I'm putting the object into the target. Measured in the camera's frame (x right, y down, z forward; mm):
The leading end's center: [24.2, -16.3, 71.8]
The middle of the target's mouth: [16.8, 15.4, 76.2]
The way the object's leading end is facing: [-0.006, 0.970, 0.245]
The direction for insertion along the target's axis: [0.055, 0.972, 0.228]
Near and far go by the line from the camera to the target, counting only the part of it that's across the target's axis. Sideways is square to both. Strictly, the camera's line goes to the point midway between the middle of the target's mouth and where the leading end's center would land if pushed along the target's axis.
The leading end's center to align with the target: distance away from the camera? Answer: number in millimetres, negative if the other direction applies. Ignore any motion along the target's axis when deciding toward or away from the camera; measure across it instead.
-5
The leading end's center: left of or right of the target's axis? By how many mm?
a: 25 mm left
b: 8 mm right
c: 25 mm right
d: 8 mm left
b
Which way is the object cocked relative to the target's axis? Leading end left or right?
left
